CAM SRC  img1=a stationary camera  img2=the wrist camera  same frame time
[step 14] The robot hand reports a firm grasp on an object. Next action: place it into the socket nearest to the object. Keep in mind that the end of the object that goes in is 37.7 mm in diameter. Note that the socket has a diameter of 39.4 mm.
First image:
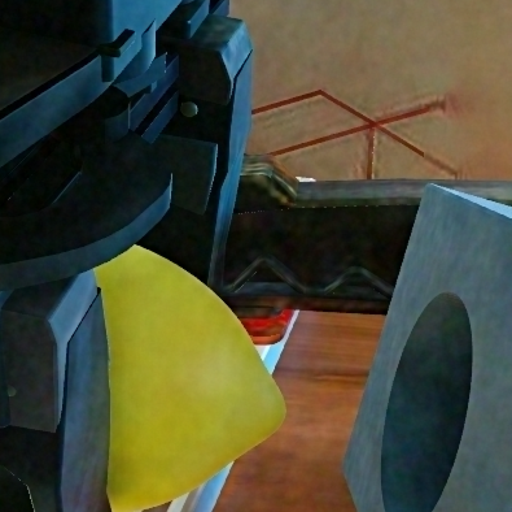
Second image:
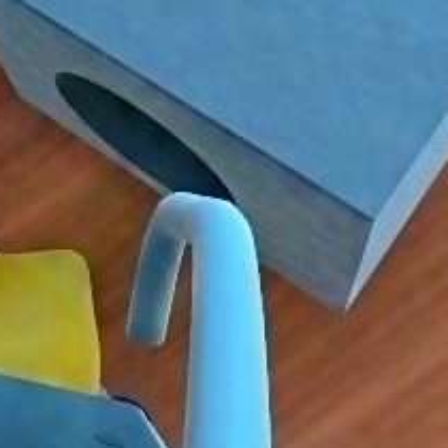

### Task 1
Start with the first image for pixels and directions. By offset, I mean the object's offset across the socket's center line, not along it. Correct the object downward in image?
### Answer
No
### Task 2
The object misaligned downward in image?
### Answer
Yes
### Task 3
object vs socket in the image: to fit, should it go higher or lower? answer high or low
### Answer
high
